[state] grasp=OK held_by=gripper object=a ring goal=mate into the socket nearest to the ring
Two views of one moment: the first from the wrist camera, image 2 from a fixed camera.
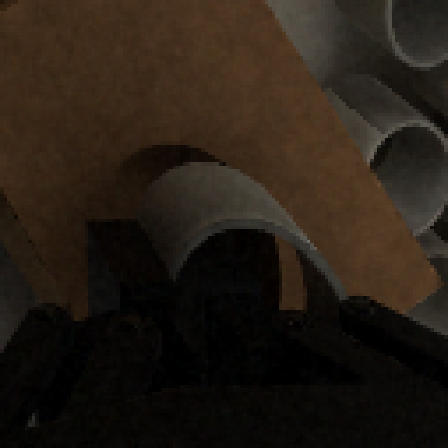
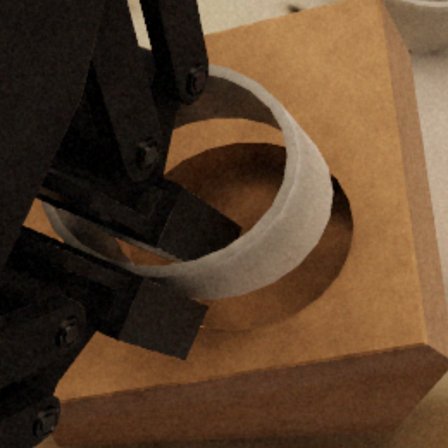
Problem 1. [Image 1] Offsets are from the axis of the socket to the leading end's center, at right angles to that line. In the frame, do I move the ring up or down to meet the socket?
down

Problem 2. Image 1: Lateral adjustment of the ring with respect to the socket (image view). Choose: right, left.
Left
